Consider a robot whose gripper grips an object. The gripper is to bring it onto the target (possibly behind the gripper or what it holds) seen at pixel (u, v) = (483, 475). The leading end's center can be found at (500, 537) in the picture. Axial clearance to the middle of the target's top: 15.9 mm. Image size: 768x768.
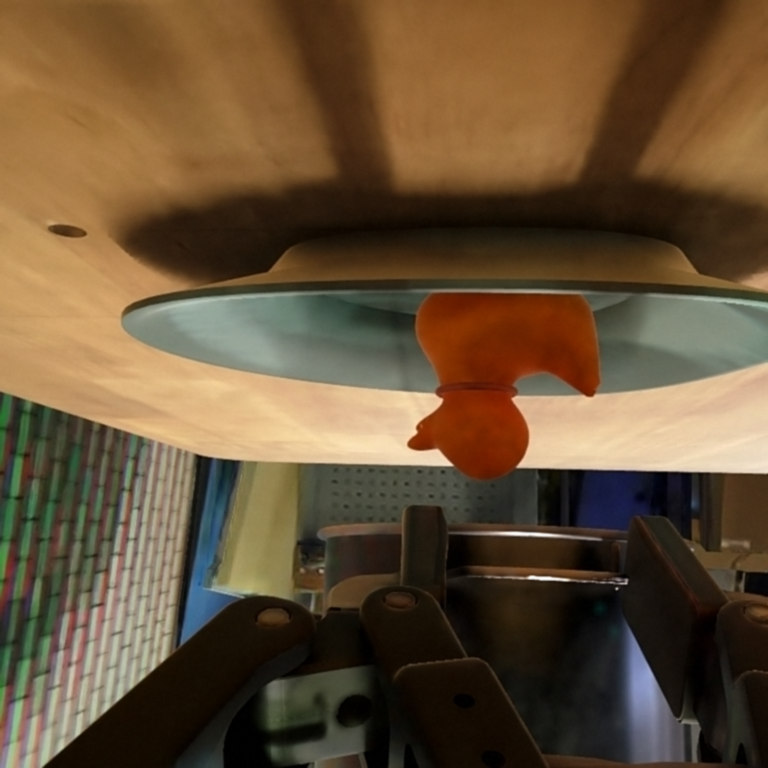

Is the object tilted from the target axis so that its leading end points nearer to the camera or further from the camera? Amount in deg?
3.9° further

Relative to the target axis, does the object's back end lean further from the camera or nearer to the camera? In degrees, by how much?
3.9° nearer

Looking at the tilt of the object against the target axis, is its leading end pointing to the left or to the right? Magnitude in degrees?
0.1° right

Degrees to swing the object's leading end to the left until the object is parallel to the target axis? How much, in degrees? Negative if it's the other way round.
0.1

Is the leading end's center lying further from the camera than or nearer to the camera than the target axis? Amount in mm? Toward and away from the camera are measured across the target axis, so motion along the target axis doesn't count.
Hard to tell from this view: probably between 7.0 mm nearer and 8.0 mm further. A closer look or another angle would help.

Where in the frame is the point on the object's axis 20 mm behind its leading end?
(499, 616)

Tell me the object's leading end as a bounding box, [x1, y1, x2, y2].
[317, 520, 694, 549]

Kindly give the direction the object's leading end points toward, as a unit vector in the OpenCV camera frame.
[0.04, -0.97, 0.24]

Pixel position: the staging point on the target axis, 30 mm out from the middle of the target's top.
(482, 593)

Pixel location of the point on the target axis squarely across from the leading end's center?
(483, 537)

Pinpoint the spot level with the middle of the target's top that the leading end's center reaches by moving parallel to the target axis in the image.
(500, 477)
